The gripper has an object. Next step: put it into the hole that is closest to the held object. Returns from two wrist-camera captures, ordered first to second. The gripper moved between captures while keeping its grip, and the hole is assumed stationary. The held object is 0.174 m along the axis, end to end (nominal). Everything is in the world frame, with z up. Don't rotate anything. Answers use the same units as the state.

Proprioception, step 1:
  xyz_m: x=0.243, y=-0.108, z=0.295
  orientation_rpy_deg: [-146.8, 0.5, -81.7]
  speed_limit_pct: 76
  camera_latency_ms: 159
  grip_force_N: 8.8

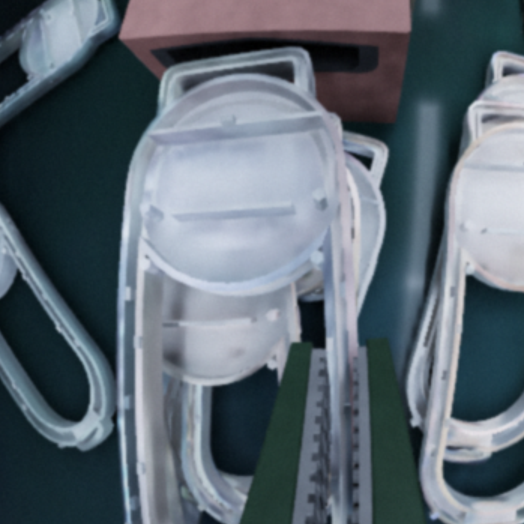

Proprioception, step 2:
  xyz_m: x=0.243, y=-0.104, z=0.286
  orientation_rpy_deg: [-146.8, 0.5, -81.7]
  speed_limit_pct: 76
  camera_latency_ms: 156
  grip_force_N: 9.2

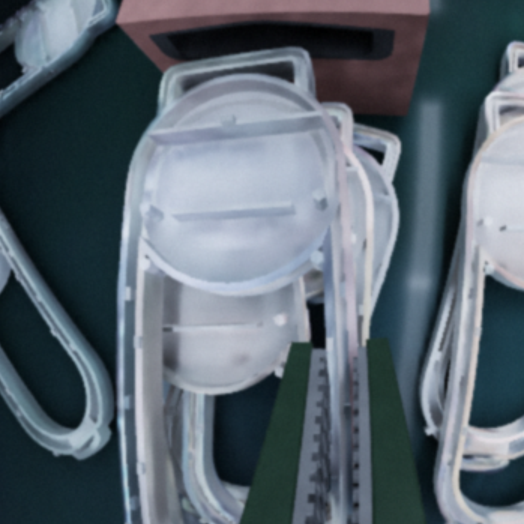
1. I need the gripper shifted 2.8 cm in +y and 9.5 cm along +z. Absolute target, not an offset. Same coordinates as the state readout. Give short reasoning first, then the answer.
Now at x=0.243, y=-0.104, z=0.286
Move by x=0.000, y=0.028, z=0.095
x: 0.243 + 0.000 = 0.243
y: -0.104 + 0.028 = -0.076
z: 0.286 + 0.095 = 0.381
Answer: x=0.243, y=-0.076, z=0.381

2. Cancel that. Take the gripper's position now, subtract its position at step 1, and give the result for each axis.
x=0.000, y=0.004, z=-0.009
